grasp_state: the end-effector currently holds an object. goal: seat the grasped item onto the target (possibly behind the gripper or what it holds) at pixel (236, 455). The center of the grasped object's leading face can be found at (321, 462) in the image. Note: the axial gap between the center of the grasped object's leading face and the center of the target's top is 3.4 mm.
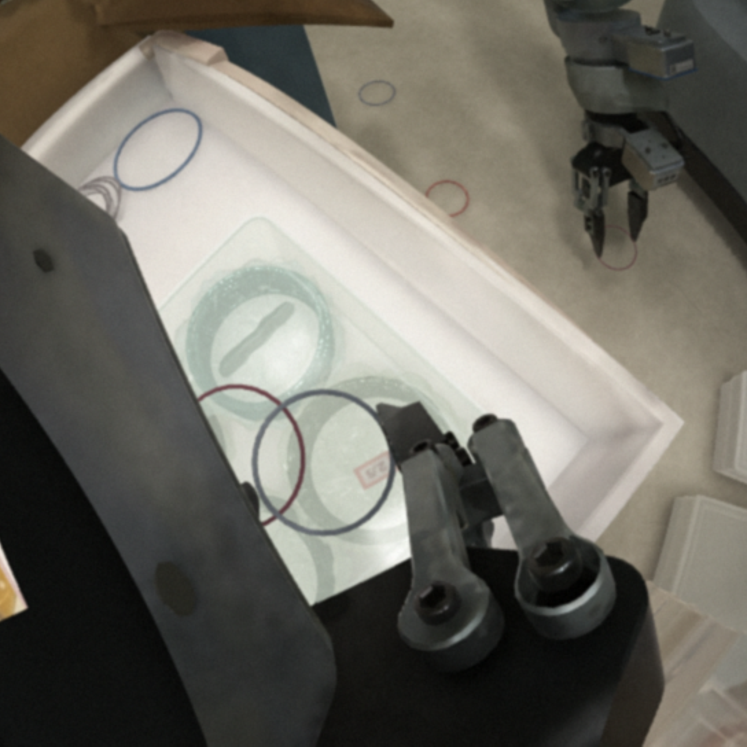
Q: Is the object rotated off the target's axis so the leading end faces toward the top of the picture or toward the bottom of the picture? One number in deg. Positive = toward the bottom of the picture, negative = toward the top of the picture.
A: -1
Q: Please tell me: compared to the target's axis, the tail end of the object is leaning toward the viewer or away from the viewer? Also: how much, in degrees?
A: 0°
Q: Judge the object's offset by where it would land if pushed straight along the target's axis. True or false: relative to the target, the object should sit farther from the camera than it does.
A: True
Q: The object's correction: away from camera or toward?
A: Away from the camera.
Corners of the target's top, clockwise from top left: (256, 204), (532, 453), (236, 715), (39, 441)
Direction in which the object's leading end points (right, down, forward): [0.19, 0.24, 0.95]
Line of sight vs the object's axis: 14°
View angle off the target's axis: 24°
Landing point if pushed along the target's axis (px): (324, 462)
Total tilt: 1°
